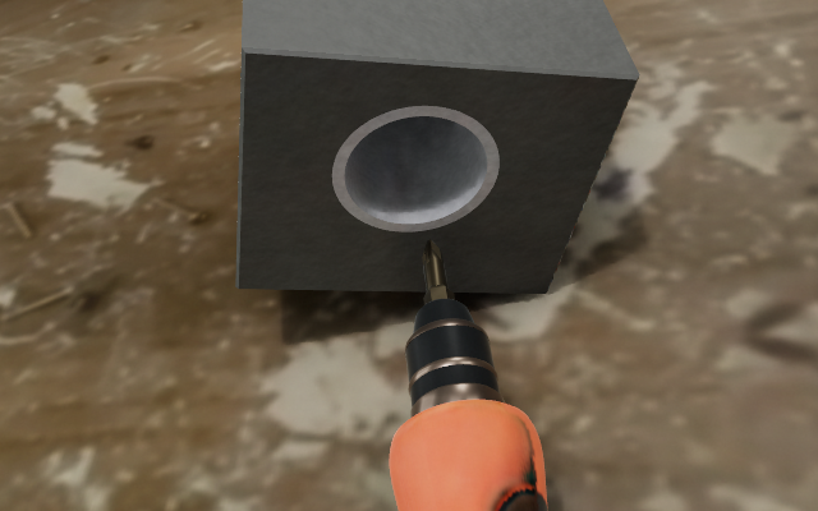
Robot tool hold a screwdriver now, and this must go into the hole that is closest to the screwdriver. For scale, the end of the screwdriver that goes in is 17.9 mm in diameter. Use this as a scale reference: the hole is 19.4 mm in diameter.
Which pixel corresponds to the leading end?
(429, 241)

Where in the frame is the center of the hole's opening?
(416, 173)

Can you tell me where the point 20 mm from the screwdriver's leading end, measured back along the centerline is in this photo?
(448, 357)

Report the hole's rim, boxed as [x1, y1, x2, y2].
[344, 116, 487, 223]

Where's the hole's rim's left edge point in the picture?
(345, 186)

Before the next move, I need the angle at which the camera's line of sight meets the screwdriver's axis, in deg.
49°

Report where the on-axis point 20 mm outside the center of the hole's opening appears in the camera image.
(436, 285)

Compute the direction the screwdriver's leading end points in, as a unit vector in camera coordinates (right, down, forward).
[-0.11, -0.75, 0.65]

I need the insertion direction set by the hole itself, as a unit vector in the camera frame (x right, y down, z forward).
[-0.12, -0.74, 0.67]

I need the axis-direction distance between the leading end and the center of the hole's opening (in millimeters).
2.1 mm

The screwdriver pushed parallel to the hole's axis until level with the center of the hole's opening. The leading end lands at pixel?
(427, 230)

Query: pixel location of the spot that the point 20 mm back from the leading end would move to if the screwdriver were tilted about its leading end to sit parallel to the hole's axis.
(450, 354)

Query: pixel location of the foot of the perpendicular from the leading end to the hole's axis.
(418, 183)

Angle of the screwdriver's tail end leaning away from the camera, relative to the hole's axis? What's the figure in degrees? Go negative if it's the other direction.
+1

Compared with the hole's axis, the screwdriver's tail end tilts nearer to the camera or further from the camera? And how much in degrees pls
further, 1°

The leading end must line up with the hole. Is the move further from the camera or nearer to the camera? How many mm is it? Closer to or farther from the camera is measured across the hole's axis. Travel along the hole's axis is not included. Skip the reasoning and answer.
nearer, 11.5 mm

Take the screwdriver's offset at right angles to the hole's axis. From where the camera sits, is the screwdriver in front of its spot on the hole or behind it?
behind
